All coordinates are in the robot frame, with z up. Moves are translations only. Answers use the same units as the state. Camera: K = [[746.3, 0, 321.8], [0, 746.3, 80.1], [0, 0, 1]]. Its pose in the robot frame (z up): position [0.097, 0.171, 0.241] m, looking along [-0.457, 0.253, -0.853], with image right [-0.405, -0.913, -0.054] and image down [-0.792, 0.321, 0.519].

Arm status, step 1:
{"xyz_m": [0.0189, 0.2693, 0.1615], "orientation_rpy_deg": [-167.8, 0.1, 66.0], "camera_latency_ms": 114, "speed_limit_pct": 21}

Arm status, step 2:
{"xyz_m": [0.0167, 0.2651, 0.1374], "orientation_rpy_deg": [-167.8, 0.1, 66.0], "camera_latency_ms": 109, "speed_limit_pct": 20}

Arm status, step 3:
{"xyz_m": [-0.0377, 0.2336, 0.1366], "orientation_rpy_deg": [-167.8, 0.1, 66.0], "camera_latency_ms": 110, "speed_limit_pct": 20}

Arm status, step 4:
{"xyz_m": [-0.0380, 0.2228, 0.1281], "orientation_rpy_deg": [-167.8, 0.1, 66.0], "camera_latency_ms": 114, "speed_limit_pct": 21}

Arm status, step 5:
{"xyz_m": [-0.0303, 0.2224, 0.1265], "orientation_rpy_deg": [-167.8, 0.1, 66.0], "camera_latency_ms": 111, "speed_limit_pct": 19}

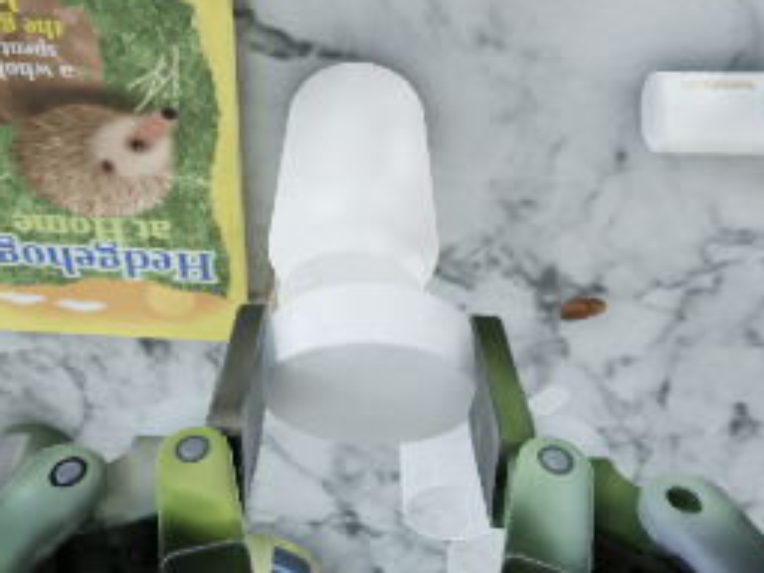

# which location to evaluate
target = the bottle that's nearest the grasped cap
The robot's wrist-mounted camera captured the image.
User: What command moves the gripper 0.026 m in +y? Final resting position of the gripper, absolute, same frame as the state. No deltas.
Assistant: [-0.0303, 0.2484, 0.1265]
